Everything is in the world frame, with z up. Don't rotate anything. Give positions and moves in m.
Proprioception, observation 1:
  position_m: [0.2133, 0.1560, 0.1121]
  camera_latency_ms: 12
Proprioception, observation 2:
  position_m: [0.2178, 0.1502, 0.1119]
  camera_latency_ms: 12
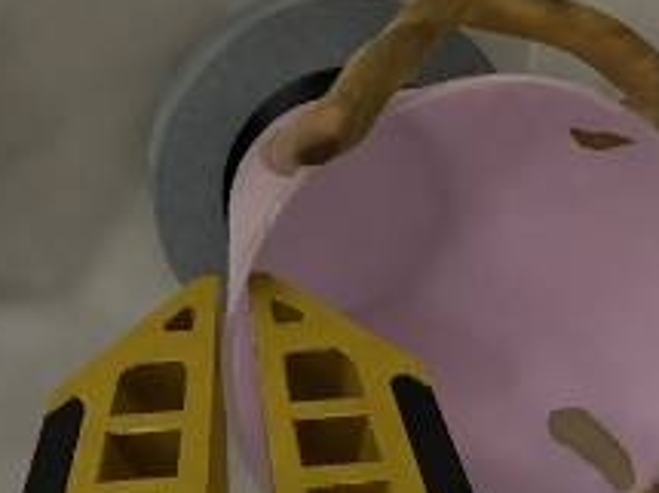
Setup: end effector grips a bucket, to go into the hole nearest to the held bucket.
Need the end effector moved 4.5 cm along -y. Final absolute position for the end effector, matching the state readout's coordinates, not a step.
[0.2178, 0.1052, 0.1119]
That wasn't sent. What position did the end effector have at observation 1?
[0.2133, 0.1560, 0.1121]
